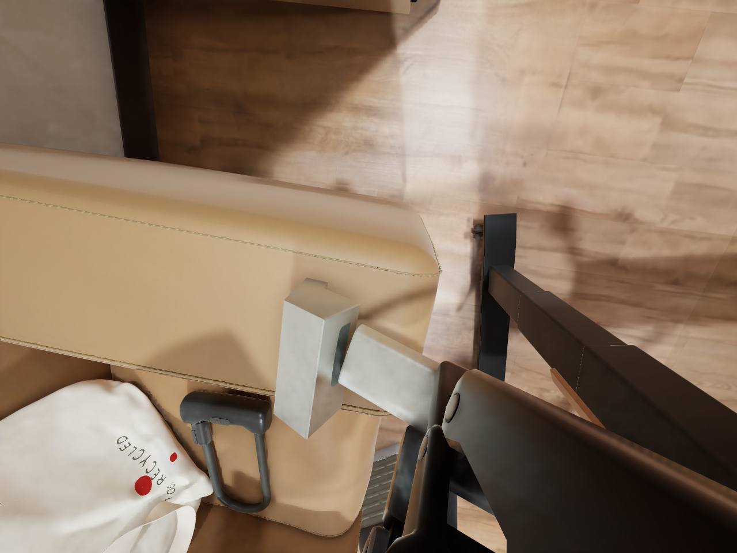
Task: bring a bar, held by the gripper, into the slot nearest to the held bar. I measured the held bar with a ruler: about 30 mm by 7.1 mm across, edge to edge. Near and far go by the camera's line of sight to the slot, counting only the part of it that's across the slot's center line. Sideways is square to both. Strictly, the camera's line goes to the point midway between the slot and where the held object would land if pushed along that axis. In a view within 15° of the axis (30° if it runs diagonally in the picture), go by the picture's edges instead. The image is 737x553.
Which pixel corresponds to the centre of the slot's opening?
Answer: [339, 356]
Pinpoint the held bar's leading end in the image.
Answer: [347, 354]
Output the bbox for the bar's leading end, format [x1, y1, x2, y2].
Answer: [337, 323, 360, 381]
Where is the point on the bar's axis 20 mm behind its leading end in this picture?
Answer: [389, 377]
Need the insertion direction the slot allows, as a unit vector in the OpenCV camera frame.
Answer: [-0.83, -0.30, 0.47]
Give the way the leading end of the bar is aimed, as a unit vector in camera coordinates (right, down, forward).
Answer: [-0.88, -0.41, 0.24]
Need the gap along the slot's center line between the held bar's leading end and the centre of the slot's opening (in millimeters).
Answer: 3 mm
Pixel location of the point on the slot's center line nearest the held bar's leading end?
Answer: [345, 359]
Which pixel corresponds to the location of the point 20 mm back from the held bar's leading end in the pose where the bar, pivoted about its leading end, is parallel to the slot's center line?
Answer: [387, 375]
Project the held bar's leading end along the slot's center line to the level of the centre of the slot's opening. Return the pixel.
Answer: [342, 351]
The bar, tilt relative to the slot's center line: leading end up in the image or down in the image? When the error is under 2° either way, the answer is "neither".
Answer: neither
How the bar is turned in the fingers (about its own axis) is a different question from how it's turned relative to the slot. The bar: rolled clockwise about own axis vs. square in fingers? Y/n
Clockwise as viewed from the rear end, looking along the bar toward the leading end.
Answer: no
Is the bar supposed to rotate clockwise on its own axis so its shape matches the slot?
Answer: yes
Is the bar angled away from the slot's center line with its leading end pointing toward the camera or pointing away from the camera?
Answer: toward
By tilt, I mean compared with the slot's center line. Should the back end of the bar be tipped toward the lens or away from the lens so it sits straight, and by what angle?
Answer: Toward the lens, 15°
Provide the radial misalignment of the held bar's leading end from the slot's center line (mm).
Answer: 2 mm
